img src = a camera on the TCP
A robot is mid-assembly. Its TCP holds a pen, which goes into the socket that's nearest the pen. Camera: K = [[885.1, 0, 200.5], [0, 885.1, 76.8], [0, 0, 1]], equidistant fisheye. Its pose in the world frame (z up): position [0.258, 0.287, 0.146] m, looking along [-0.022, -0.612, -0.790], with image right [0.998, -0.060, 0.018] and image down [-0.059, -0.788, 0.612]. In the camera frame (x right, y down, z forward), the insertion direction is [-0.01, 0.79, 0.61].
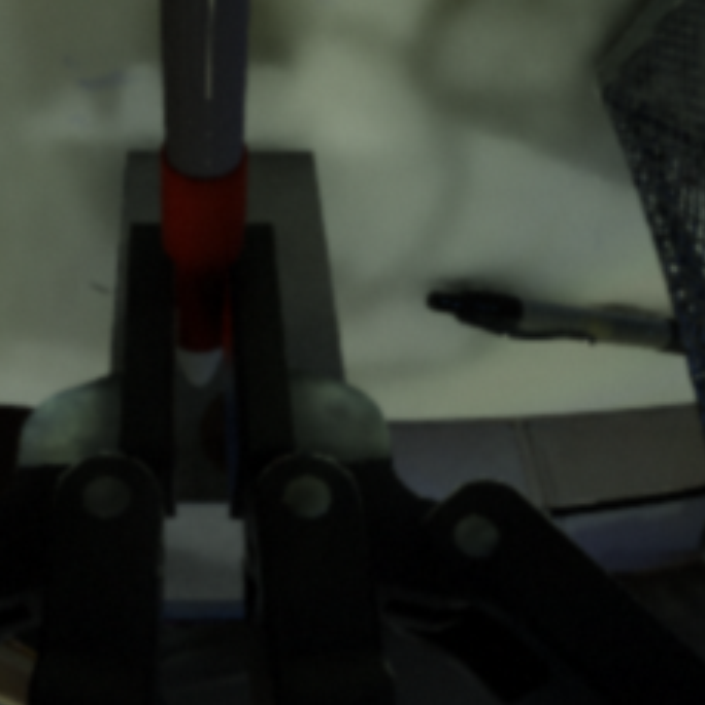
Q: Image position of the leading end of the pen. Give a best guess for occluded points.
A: [198, 375]

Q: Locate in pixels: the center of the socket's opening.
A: [260, 431]

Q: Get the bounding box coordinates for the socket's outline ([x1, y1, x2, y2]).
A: [210, 390, 310, 475]

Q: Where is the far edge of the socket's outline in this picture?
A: [262, 390]

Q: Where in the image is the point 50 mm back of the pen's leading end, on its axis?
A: [203, 174]

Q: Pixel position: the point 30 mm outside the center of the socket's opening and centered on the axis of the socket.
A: [274, 329]

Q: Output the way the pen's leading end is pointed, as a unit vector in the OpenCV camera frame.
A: [-0.01, 0.76, 0.64]

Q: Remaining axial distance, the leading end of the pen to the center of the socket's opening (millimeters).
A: 5 mm

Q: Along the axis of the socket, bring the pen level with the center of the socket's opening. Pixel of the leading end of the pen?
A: [198, 391]

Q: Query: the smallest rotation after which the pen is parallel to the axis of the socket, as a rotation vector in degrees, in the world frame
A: [-2, 0, 0]

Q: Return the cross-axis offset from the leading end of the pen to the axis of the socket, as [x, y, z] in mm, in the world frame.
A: [10.3, -0.8, 8.4]

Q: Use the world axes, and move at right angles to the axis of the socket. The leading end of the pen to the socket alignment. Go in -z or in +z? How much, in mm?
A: +z, 8 mm

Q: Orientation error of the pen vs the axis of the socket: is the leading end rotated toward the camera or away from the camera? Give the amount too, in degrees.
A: Away, 2°

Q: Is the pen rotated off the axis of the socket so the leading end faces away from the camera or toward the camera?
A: Away

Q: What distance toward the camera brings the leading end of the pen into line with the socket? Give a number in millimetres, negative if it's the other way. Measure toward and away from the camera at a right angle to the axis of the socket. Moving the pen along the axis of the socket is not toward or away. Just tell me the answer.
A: 7

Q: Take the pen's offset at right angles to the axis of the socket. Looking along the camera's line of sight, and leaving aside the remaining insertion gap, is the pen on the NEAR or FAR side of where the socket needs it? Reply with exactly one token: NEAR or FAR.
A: FAR
